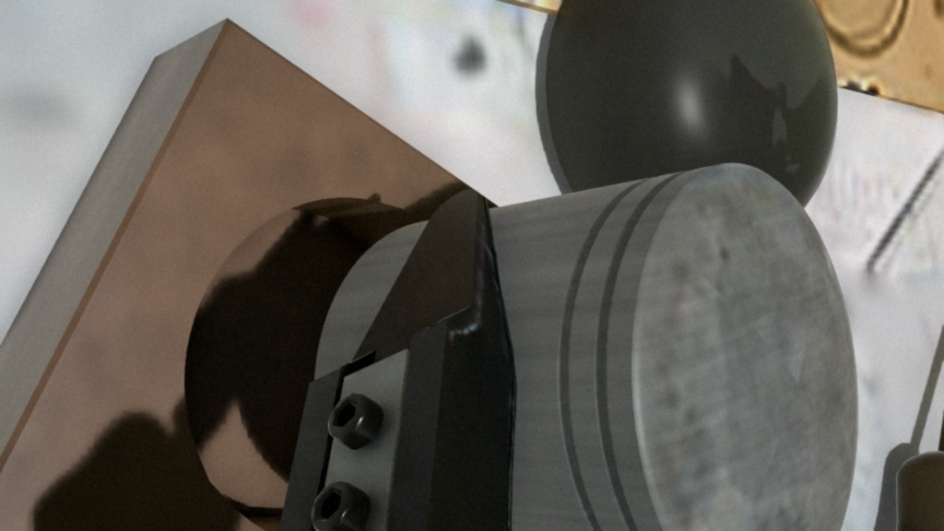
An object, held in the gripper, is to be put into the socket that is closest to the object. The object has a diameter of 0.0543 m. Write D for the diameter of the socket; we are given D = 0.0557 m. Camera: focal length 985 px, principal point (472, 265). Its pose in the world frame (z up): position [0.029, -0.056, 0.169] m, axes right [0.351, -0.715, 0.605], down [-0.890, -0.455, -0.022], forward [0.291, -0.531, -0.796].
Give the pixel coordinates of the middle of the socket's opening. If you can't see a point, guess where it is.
(352, 370)
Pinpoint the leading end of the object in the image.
(452, 389)
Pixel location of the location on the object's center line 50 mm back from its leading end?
(736, 383)
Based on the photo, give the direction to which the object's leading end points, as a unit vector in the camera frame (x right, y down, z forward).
[-0.72, 0.10, 0.69]
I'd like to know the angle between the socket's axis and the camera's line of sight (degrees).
31°
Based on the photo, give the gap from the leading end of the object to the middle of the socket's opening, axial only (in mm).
10.7 mm
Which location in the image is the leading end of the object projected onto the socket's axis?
(388, 374)
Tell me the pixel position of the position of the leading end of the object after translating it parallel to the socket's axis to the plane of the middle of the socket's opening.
(414, 384)
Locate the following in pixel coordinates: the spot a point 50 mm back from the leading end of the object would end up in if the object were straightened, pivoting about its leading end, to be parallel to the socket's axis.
(701, 422)
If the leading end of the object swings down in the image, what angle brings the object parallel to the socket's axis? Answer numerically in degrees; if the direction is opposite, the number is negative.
-6
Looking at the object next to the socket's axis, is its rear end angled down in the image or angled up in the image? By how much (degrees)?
up, 6°
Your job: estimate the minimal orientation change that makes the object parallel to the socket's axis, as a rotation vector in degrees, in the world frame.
[-6, -8, 0]
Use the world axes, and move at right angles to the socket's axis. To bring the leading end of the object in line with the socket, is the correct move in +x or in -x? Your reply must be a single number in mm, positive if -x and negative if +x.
+2.6
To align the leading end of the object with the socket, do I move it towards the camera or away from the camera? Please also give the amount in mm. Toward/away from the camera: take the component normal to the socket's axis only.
towards, 12.2 mm
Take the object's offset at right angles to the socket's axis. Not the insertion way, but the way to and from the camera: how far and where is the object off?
12.2 mm too far from the camera
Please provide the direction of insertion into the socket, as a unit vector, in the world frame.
[0.00, 0.00, -1.00]
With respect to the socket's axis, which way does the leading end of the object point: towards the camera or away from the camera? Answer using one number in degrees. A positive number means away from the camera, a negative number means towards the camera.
-8
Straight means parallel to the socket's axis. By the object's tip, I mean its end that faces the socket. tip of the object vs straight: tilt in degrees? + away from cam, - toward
-8°
